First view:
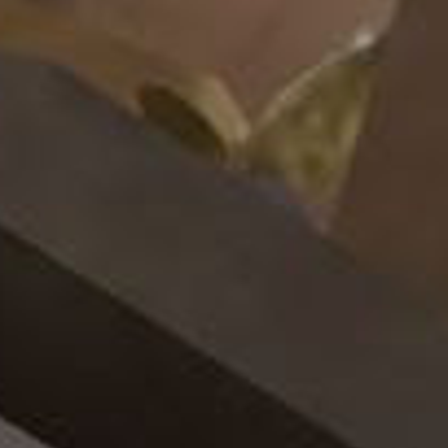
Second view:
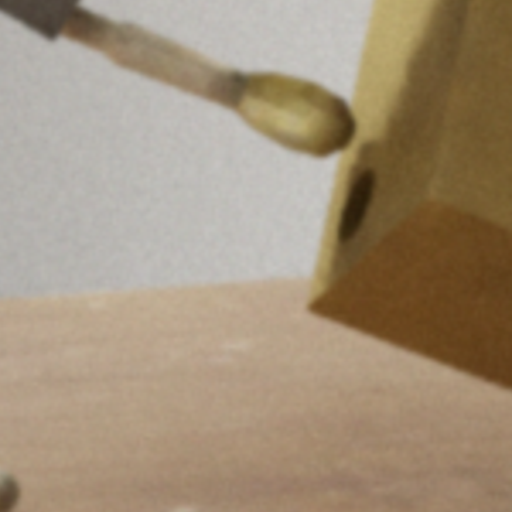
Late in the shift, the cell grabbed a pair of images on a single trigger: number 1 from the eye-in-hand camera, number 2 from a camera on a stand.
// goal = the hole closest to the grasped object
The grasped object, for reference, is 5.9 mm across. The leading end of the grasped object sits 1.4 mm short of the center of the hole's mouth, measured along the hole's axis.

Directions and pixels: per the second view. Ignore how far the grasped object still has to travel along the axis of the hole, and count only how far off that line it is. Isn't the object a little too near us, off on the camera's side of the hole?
No
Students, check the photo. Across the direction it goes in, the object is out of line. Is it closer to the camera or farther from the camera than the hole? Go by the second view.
Farther
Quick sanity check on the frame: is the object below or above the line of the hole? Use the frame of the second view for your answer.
Above
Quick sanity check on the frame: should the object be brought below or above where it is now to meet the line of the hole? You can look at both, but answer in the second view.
Below
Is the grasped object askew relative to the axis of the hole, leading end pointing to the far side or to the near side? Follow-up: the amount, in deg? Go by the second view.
5.0° to the far side
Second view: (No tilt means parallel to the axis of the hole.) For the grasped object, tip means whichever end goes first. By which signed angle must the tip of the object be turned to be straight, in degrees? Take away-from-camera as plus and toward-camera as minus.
-5.0°
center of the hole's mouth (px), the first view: [183, 126]
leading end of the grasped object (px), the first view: [264, 197]
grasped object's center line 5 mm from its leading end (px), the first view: [318, 127]
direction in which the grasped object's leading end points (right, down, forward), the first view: [-0.60, 0.78, 0.15]
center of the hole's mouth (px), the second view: [356, 205]
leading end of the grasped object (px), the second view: [349, 135]
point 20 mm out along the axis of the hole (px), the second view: [136, 118]
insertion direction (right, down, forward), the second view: [0.89, 0.36, 0.27]
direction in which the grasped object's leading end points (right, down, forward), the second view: [0.86, 0.36, 0.35]
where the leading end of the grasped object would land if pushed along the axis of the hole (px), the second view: [365, 141]
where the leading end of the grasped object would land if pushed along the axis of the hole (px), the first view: [247, 216]
